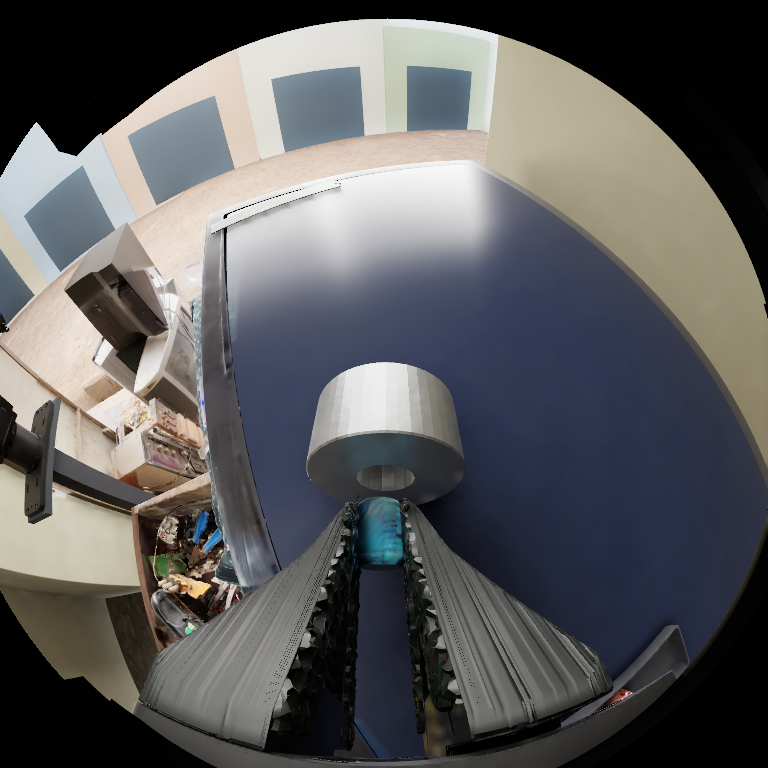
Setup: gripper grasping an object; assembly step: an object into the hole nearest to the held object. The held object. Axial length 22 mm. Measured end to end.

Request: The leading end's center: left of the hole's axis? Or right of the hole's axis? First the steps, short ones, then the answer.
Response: Leading end at (380, 504), hole at (385, 478)
Gap along the axis ≈ 10.8 mm
Pushed straight in, it lands at (380, 476)
Its miss has a component of 4.6 px left
Scale that way ≈ 2.81 px/mm
Offset = 4.6 / 2.81 = 1.6 mm
Final answer: left
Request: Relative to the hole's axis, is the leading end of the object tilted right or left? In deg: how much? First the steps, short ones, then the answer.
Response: Leading end at (380, 504)
20 mm back along its center line: (380, 561)
If it were straight, that would be at (379, 561)
The difference has a component of 0.4 px right
At about 3.28 px/mm, that's 0.4 / 3.28 = 0.1 mm
Its rear end leans asin(0.1 / 20) = 0° that way
Final answer: 0°
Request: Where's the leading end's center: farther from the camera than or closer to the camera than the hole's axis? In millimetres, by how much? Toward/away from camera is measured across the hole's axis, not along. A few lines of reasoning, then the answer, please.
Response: Leading end at (380, 504), hole at (385, 478)
Gap along the axis ≈ 10.8 mm
Pushed straight in, it lands at (380, 476)
Its miss has a component of 2.4 px closer to the camera
Scale that way ≈ 1.3 px/mm
Offset = 2.4 / 1.3 = 1.8 mm
Final answer: closer, 1.8 mm
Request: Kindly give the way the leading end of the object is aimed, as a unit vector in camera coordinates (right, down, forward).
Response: [0.00, -0.69, 0.72]
